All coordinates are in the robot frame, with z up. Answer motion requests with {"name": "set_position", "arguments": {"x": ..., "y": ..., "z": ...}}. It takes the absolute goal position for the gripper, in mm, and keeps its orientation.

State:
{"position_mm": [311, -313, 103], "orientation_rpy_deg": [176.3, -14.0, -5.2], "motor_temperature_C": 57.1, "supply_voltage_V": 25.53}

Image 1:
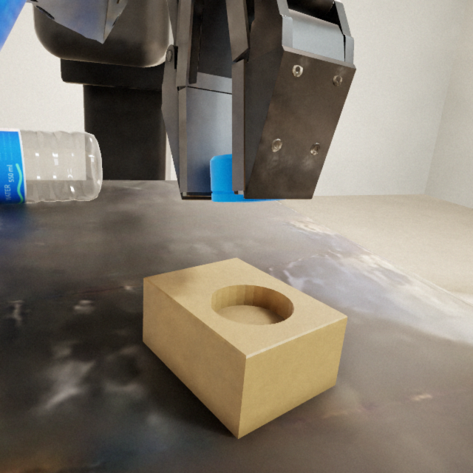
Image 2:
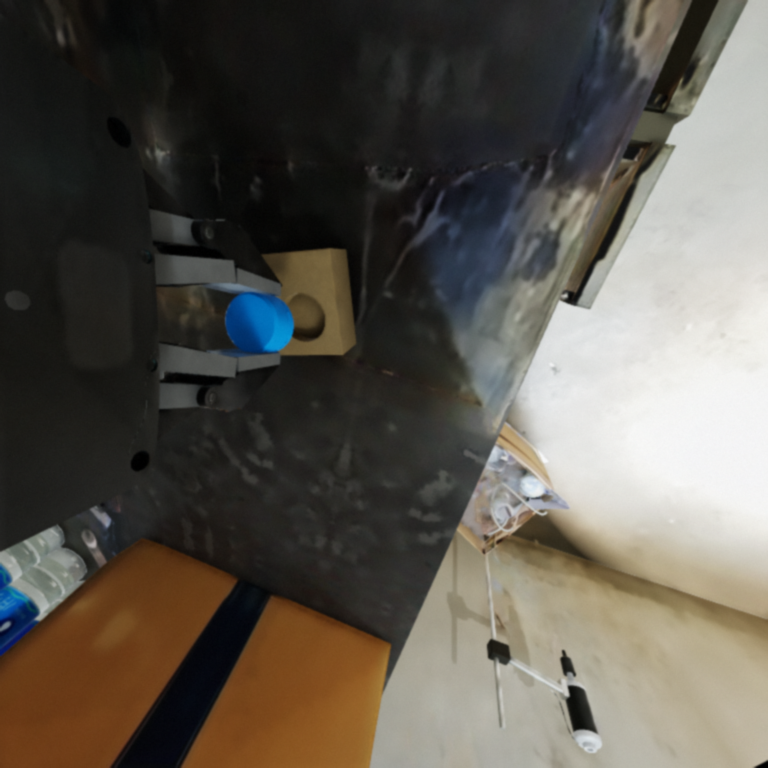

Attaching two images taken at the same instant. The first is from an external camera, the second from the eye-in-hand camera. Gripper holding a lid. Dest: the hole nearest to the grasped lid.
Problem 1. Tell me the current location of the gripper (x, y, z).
[311, -313, 103]
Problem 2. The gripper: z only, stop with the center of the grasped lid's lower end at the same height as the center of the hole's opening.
{"name": "set_position", "arguments": {"x": 311, "y": -313, "z": 65}}
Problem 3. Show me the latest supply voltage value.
25.53 V
